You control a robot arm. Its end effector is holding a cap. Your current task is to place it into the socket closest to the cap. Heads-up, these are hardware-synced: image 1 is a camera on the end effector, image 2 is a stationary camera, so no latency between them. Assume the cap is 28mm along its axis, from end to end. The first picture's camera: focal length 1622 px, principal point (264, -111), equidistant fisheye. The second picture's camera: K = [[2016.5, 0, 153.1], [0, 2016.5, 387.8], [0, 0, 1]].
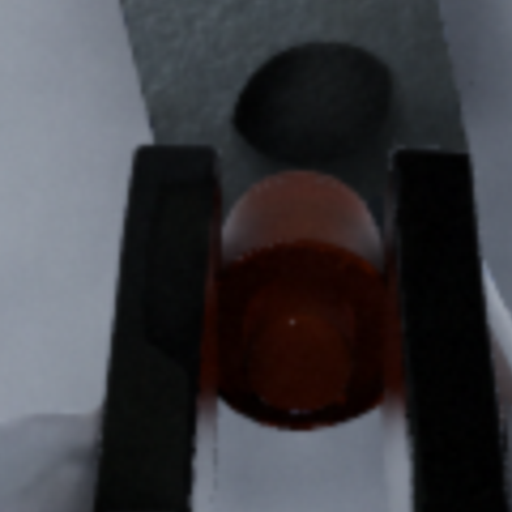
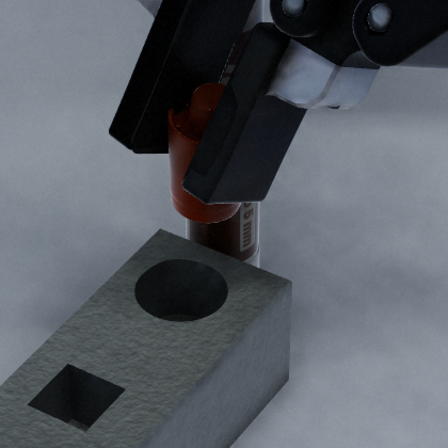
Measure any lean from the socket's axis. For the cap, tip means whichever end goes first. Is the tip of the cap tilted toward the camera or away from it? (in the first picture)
away

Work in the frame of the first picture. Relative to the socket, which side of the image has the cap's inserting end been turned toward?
Right

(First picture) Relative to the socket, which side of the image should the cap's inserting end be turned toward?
Left

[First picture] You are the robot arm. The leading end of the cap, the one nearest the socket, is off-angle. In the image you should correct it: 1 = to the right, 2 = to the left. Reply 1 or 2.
2

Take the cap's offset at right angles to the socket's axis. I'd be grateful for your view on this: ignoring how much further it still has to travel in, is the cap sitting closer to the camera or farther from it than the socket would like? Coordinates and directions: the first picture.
farther

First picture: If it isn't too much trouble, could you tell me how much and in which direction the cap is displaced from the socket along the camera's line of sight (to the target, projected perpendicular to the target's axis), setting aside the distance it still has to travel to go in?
0.9 mm away from the camera

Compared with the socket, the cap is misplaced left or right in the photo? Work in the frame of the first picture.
Left
